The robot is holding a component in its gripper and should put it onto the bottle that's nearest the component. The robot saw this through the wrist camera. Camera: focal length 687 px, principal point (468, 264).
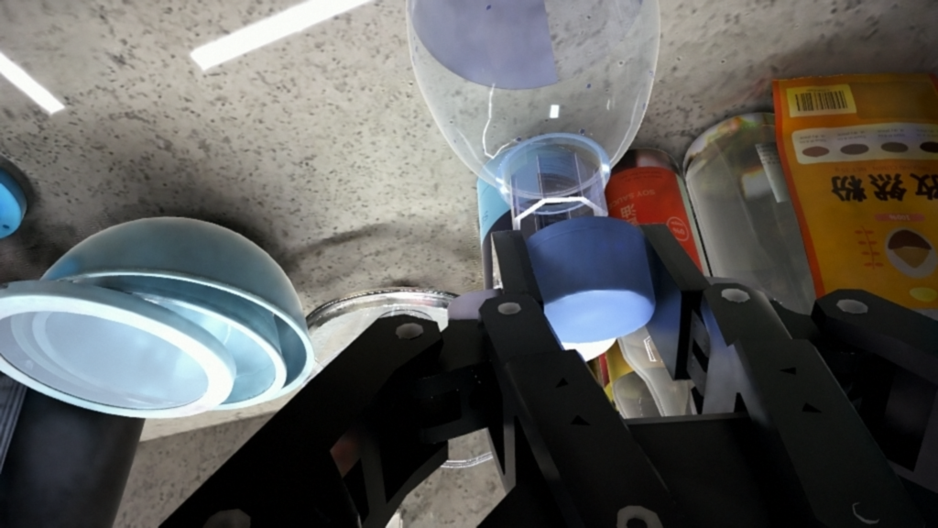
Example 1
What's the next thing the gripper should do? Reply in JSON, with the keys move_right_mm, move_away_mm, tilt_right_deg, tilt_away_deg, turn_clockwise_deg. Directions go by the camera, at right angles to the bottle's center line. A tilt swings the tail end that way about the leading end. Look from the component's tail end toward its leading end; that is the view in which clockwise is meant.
{"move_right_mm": -4.2, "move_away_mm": 0.5, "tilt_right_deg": 0, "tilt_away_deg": -5, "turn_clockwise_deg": 0}

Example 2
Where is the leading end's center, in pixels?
(581, 250)

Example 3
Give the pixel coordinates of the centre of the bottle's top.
(560, 227)

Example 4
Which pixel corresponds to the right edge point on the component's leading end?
(644, 241)

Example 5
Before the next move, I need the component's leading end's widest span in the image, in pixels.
125 px

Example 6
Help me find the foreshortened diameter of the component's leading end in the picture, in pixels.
63 px

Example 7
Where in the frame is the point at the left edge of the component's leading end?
(520, 259)

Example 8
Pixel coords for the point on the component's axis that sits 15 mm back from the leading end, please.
(589, 305)

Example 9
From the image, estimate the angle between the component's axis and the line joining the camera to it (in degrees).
59°

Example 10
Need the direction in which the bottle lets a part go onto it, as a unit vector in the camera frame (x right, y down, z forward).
[-0.04, -0.82, 0.58]

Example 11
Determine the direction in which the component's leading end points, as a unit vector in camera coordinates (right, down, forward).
[-0.05, -0.86, 0.51]

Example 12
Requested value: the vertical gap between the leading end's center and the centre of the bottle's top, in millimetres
8.3 mm

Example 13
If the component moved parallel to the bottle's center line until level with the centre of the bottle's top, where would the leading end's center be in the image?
(576, 223)
